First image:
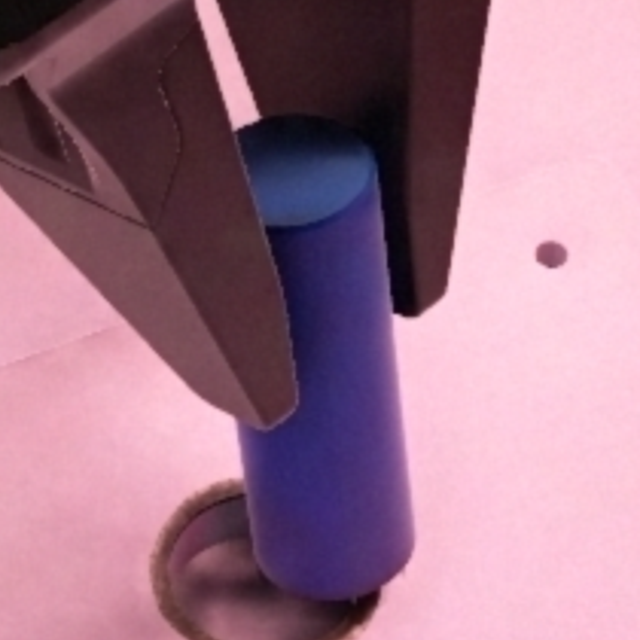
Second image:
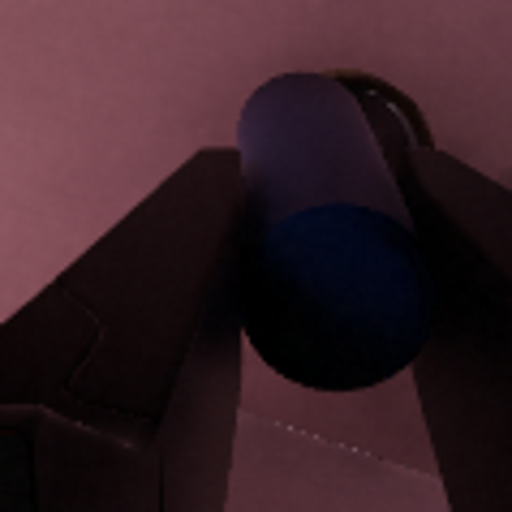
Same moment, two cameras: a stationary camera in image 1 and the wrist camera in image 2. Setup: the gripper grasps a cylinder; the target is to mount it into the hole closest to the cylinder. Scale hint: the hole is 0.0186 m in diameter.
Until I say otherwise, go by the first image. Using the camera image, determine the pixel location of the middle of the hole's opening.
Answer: [264, 571]

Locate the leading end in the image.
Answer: [335, 543]

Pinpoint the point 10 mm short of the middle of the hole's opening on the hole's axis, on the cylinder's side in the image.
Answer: [271, 514]

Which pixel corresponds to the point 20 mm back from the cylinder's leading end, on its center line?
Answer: [316, 398]

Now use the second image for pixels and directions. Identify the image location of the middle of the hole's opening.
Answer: [346, 162]

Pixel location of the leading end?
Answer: [301, 133]

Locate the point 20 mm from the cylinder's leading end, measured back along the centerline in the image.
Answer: [312, 185]

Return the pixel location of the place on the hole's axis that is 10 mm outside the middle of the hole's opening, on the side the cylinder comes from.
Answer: [354, 168]

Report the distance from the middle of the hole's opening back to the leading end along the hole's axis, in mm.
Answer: 3.3

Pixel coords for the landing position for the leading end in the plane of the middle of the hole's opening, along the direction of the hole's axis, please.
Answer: [299, 132]

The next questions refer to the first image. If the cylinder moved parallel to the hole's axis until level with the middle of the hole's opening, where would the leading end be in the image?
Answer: [332, 562]

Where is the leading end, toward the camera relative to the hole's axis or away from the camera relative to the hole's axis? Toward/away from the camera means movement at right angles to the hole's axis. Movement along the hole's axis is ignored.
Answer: away

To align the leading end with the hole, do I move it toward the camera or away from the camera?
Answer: toward

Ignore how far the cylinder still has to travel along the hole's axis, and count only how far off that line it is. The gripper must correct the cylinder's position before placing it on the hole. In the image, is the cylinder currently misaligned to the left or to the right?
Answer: To the right

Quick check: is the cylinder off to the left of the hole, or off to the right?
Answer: It's off to the right.

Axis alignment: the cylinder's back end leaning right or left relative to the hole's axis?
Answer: left

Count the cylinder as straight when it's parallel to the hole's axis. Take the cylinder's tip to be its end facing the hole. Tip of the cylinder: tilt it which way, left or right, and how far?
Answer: 10° to the left

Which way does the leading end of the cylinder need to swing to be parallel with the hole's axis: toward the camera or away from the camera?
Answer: away

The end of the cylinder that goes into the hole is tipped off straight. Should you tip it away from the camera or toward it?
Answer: away

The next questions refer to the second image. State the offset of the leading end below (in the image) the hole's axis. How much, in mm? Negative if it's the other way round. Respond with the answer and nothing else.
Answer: -3.6
